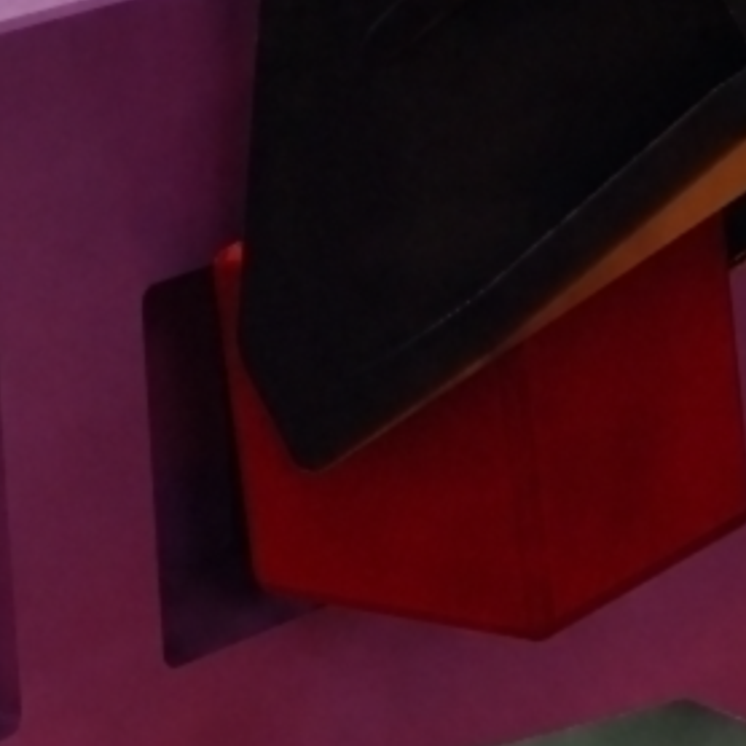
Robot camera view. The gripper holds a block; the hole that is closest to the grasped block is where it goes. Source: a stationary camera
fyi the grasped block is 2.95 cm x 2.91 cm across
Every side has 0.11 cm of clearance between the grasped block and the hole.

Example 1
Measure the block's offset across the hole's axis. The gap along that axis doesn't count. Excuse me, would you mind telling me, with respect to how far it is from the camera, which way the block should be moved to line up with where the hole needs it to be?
Nearer the camera
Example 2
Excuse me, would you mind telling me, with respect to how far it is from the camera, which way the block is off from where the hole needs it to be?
Too far from the camera
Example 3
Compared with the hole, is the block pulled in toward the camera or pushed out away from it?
Pushed out
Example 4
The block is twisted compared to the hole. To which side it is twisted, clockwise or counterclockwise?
Counterclockwise
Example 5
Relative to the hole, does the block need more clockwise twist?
Yes.
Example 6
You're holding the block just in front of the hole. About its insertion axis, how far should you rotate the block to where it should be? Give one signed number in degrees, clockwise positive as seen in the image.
+6°
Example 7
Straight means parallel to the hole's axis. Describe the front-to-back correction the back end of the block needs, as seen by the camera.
Leaning away from the camera
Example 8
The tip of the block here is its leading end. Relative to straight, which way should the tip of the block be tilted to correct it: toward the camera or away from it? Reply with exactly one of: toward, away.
toward
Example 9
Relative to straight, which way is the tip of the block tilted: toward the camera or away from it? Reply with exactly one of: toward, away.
away
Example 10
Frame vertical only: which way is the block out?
Toward the top
